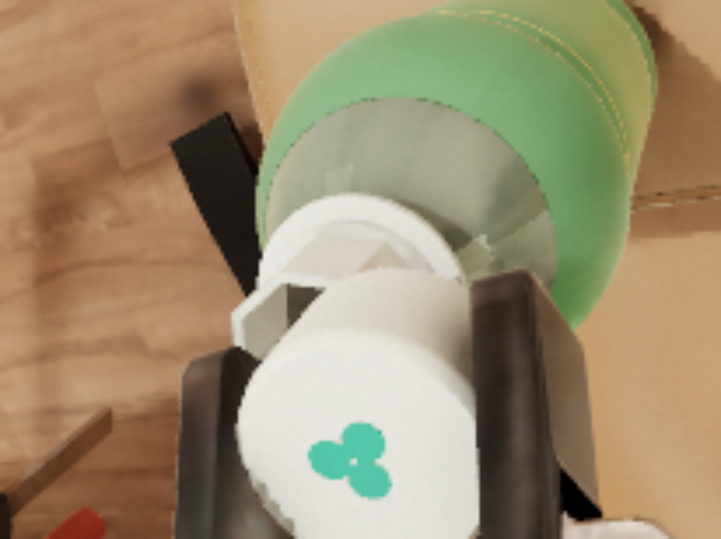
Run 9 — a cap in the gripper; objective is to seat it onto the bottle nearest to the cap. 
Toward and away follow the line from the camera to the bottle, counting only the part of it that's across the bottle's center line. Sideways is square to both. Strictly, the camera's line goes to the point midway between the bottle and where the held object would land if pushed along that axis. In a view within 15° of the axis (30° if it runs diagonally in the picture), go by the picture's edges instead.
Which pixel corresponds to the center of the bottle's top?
(313,359)

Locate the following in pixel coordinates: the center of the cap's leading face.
(406,383)

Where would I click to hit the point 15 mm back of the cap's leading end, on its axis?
(373,446)

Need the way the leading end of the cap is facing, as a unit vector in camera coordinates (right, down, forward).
[0.20, -0.39, 0.90]

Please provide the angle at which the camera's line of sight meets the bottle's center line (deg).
34 deg

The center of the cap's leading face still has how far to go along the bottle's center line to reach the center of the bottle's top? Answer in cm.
0.46 cm

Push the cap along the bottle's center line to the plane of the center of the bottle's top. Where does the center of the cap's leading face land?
(416,366)

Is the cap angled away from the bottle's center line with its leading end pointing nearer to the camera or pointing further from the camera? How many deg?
Further, 1 deg

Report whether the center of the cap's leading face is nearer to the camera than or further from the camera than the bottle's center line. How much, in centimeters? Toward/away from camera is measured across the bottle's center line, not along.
Nearer, 0.78 cm

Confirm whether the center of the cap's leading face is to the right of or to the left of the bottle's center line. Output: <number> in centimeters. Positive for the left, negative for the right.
-1.14

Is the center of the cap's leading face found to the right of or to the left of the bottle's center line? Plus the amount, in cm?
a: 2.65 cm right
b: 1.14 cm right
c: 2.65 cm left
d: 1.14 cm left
b
